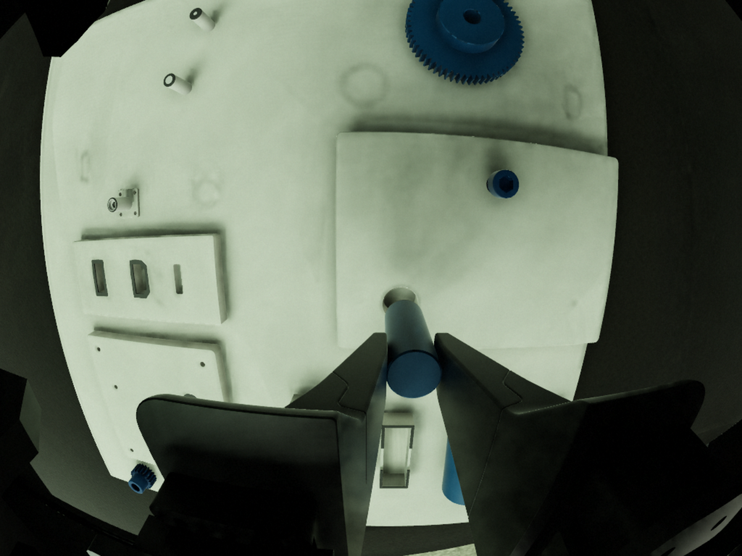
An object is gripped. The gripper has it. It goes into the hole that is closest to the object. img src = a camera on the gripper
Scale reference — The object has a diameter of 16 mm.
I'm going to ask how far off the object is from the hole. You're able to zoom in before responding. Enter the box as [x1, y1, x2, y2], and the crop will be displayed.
[320, 200, 490, 370]
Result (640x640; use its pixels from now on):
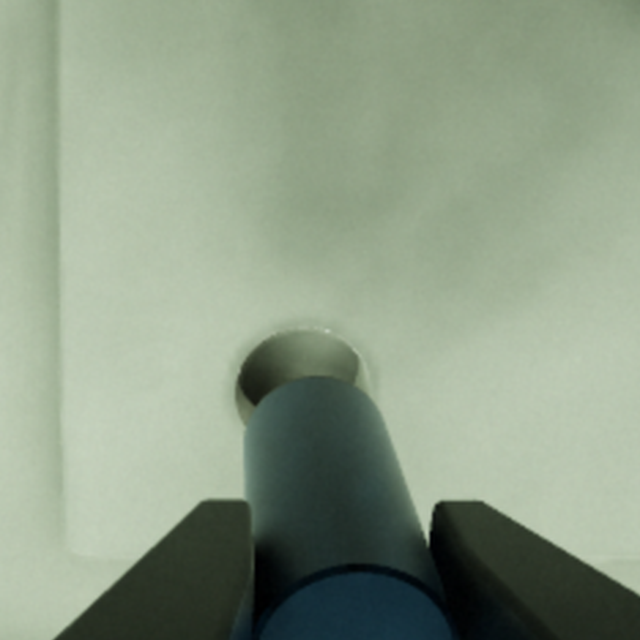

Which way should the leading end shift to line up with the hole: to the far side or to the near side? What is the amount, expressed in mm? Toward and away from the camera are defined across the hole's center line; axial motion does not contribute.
1.8 mm to the far side

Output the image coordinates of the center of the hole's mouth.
(303, 392)

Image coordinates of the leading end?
(315, 443)

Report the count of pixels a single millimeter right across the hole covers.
7.8

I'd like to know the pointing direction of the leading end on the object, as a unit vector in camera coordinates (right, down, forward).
[0.03, -0.22, 0.97]

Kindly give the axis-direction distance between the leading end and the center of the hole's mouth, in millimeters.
24.7

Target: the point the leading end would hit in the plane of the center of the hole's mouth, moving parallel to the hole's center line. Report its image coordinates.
(302, 378)

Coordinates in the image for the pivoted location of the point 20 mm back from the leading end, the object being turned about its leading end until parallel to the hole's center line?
(329, 513)
